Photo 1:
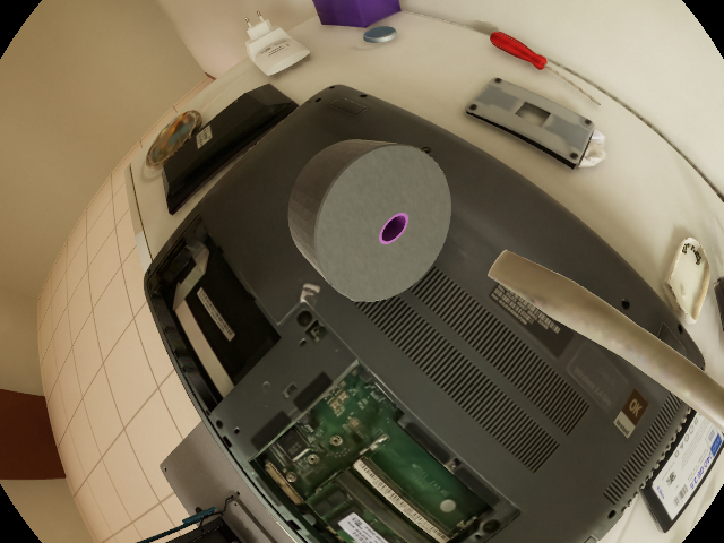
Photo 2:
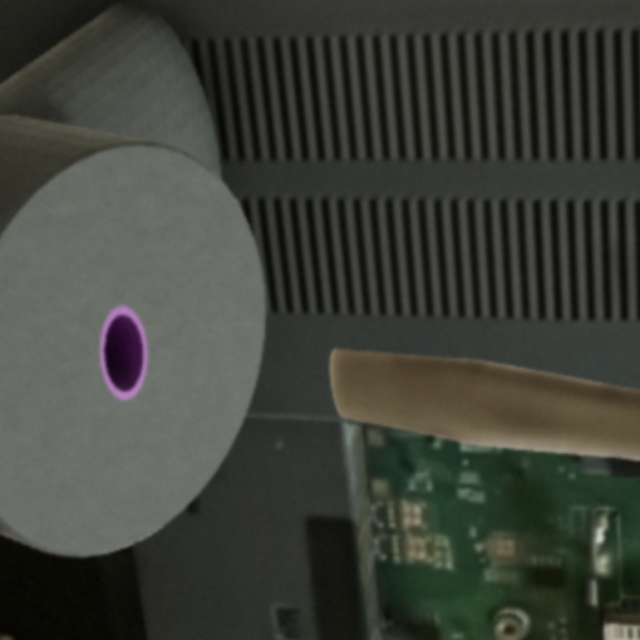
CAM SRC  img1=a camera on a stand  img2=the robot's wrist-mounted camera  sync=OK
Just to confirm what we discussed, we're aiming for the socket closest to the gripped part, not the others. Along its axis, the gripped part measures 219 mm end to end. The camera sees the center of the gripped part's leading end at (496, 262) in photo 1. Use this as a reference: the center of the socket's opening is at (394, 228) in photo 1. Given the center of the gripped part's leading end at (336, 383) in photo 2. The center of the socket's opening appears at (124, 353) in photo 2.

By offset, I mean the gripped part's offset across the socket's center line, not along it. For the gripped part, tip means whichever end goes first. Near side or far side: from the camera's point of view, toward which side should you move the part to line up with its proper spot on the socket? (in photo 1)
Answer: Near side
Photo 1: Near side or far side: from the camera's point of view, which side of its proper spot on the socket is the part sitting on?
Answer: Far side
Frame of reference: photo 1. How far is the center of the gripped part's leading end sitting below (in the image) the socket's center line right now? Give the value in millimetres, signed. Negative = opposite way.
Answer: -4
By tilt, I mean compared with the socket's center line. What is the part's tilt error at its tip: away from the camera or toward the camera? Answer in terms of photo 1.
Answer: The tip is off by 8° toward the camera.
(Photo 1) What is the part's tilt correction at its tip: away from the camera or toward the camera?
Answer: The tip needs 8° away from the camera.
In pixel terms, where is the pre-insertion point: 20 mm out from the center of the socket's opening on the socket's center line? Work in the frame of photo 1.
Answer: (443, 254)
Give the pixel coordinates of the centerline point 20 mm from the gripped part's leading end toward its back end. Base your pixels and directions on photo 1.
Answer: (577, 306)
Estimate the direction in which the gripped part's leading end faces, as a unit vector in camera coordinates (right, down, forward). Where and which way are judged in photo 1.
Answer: [-0.61, -0.43, 0.67]
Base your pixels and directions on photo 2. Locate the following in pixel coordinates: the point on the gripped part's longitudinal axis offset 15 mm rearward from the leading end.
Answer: (461, 399)
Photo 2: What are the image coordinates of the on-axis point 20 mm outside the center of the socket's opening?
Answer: (251, 390)
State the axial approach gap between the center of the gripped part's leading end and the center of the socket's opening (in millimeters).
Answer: 33 mm
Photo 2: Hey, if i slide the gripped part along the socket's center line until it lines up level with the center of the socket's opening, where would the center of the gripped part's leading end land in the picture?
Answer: (114, 321)
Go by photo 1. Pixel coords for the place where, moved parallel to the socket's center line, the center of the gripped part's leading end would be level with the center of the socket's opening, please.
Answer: (403, 217)
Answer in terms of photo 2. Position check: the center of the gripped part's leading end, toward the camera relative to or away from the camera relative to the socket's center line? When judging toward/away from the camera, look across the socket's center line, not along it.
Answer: toward
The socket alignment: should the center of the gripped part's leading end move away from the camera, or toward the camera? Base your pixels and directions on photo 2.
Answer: away
